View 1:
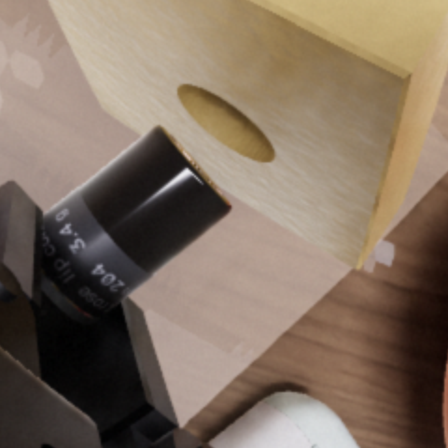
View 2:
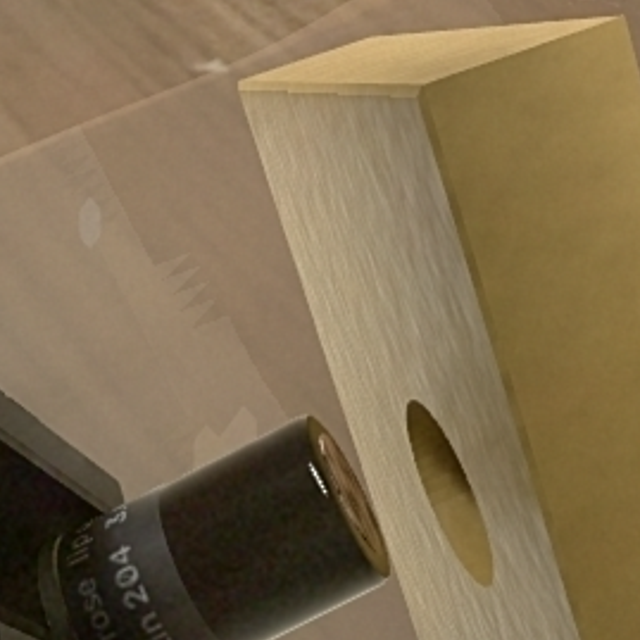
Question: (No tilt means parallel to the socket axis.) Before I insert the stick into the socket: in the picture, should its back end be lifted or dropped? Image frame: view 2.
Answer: Lifted
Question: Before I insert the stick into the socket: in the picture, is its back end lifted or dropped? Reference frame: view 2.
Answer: Dropped
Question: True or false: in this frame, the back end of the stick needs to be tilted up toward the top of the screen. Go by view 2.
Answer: True
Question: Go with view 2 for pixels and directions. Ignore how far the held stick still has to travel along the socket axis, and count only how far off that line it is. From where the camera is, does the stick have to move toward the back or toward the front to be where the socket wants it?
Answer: back
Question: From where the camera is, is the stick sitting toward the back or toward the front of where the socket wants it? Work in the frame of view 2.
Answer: front
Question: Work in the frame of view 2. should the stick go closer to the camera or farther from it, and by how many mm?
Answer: farther from the camera, 3.9 mm
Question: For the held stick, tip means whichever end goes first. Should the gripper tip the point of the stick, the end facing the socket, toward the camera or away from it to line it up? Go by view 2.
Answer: Away from it
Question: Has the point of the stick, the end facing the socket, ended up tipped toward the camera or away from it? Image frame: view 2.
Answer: Toward the camera
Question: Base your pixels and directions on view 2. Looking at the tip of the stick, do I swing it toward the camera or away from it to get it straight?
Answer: Away
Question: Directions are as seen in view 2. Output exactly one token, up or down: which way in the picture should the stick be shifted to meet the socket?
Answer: down
